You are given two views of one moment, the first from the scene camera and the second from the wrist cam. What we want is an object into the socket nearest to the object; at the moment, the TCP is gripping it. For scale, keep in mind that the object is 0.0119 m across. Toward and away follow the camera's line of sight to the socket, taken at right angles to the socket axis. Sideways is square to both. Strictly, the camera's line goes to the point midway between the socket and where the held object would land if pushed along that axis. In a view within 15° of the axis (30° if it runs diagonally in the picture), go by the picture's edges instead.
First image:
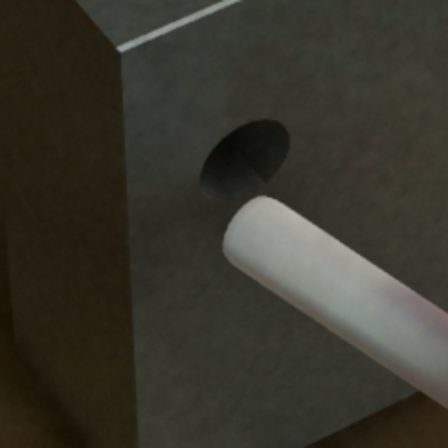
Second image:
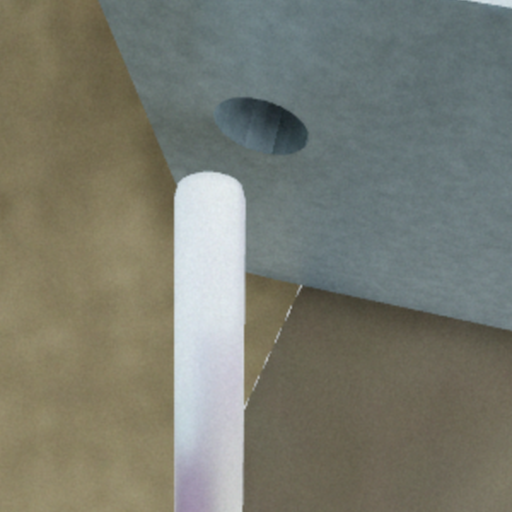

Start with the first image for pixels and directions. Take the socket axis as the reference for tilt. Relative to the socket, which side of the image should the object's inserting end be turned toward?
Right
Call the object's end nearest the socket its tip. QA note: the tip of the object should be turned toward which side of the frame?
Right
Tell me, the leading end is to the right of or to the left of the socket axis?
left
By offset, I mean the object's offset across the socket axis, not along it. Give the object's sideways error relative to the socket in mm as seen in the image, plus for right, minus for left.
-6 mm
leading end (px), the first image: (244, 225)
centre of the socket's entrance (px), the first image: (244, 161)
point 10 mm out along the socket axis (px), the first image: (279, 201)
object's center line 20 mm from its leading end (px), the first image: (341, 290)
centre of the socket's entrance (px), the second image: (261, 127)
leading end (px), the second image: (209, 184)
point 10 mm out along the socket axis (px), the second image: (246, 186)
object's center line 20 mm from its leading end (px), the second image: (209, 300)
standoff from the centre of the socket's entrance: 10 mm
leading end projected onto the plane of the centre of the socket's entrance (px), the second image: (224, 125)
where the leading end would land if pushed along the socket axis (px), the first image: (208, 183)
